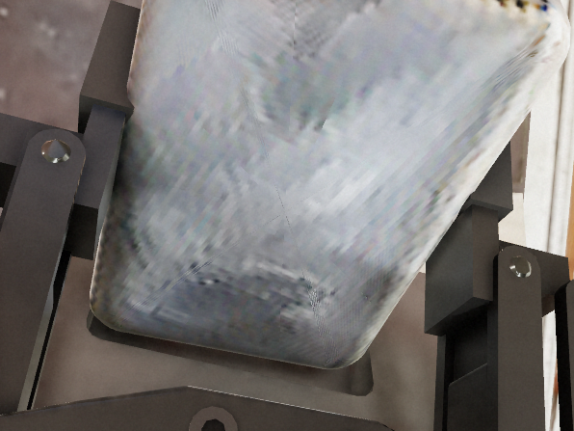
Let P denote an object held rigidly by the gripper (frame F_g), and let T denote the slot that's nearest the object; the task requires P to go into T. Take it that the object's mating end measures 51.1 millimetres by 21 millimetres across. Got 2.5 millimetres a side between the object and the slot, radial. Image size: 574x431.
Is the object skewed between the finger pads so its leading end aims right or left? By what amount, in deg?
2 degrees right
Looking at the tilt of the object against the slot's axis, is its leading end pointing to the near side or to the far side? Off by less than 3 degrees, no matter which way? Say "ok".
Far side
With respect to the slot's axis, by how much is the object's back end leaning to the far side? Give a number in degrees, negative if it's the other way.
-13
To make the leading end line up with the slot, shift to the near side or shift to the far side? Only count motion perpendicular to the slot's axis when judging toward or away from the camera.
Far side
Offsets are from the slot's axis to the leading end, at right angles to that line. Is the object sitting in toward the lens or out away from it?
in
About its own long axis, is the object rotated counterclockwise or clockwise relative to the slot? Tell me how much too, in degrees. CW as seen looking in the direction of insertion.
2 degrees counterclockwise
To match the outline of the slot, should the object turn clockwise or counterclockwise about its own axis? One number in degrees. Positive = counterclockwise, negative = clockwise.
-2
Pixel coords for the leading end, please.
(230, 313)
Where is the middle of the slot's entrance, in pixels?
(238, 322)
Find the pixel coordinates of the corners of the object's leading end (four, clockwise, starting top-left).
(123, 254), (339, 296), (341, 376), (102, 334)
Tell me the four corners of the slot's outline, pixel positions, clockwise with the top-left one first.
(111, 250), (364, 312), (376, 400), (80, 335)
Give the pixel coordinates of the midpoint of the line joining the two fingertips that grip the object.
(303, 102)
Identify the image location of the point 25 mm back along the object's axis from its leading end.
(260, 226)
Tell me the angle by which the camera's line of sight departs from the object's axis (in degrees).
38
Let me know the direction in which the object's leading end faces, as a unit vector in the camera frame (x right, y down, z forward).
[-0.27, 0.67, 0.69]
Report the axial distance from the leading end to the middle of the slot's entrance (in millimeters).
3.3
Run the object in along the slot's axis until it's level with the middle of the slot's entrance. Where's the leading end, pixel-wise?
(226, 325)
